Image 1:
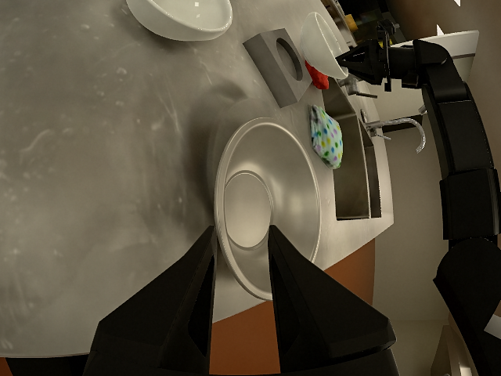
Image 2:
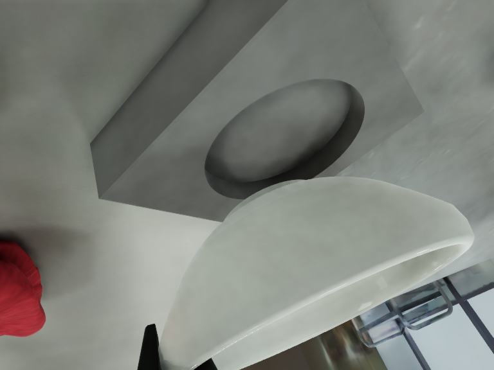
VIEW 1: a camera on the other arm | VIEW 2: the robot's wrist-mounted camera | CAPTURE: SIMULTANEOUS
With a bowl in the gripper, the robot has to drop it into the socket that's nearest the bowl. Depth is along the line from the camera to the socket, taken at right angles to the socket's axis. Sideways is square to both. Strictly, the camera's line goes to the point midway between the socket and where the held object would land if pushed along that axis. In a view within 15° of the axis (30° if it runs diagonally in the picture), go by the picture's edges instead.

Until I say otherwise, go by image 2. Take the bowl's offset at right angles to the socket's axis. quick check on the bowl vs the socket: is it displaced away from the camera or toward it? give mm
away from the camera, 2.9 mm
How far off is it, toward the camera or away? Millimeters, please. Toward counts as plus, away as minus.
-2.9 mm
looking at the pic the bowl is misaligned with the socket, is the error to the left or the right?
to the left
